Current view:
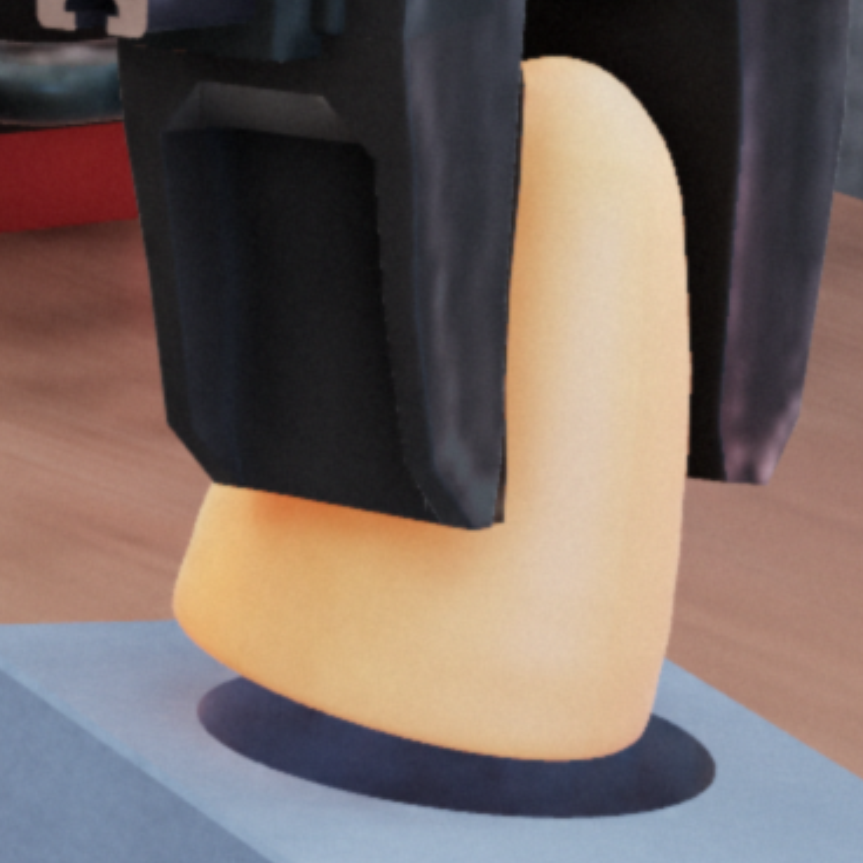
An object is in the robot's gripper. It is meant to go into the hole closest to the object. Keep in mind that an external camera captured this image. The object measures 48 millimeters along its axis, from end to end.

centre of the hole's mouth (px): (457, 736)
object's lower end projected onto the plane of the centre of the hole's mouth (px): (399, 729)
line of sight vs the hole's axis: 74 deg

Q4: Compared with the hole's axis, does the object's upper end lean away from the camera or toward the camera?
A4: toward

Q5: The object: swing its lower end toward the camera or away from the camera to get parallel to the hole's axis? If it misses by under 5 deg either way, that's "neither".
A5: neither
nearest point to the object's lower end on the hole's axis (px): (464, 676)
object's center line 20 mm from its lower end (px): (477, 417)
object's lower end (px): (407, 669)

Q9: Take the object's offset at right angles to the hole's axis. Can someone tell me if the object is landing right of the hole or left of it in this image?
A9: It's landing left of it.

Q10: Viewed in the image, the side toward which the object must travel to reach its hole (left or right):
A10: Right

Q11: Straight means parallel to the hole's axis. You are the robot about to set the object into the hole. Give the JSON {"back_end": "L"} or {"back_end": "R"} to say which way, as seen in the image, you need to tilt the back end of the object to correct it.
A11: {"back_end": "L"}

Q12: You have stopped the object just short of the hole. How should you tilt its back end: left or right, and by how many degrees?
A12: Left, 8°
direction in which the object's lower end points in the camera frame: [-0.27, 0.91, 0.31]
